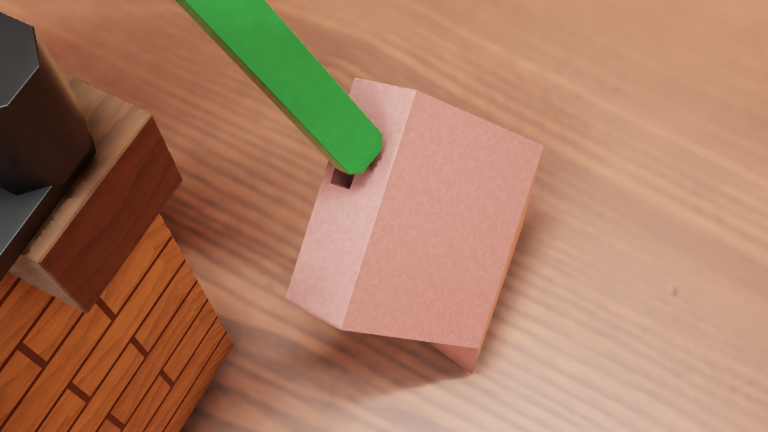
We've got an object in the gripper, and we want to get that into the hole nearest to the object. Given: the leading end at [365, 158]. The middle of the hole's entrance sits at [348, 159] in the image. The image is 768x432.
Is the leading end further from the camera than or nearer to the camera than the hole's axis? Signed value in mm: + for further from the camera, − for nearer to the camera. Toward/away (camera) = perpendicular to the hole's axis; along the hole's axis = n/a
-8
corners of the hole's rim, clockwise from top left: [346, 129], [366, 135], [349, 189], [330, 183]
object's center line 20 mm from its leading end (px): [313, 100]
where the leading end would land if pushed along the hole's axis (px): [373, 161]
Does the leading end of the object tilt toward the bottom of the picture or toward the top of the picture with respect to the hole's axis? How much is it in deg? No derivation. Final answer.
24° down
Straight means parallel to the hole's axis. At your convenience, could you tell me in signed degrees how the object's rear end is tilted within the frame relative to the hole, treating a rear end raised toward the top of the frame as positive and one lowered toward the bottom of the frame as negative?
+24°
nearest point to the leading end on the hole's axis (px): [340, 157]
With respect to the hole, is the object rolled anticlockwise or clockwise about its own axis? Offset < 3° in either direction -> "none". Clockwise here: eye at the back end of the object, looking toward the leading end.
clockwise
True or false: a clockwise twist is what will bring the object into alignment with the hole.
False
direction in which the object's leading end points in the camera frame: [0.56, 0.58, 0.59]
